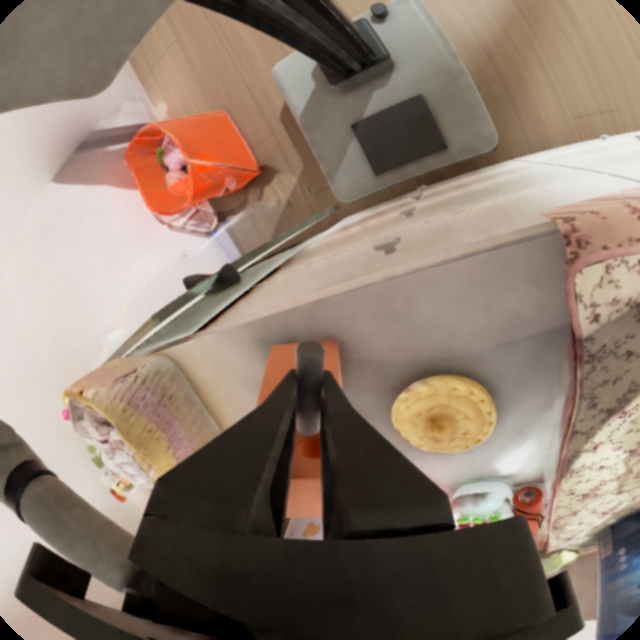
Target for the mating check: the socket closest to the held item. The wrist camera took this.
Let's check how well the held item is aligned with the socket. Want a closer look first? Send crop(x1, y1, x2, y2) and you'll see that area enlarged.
crop(260, 340, 380, 460)
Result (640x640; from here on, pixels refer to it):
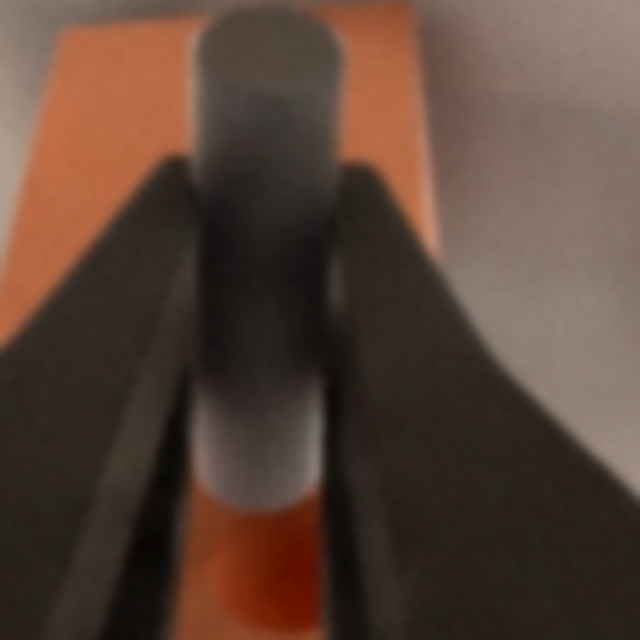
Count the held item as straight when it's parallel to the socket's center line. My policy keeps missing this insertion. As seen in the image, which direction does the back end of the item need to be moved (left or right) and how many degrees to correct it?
Left, 8.6 degrees
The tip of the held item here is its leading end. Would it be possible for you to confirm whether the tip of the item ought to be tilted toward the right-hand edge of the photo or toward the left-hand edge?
It ought to be tilted toward the right-hand edge.
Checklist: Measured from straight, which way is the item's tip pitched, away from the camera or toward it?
The tip is pitched 2.8° away from the camera.
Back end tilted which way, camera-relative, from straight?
Toward the camera.
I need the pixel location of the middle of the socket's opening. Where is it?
x=295, y=562
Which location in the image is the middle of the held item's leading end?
x=257, y=474
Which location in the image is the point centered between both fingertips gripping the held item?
x=267, y=220
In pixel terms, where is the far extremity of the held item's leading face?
x=248, y=428
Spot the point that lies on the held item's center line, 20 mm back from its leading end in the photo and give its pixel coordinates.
x=261, y=309
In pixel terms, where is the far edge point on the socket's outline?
x=280, y=498
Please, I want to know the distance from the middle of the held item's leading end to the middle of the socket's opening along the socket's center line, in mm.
13.2
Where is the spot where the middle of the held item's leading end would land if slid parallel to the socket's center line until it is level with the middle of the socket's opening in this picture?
x=279, y=566
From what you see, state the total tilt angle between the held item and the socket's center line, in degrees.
9.0
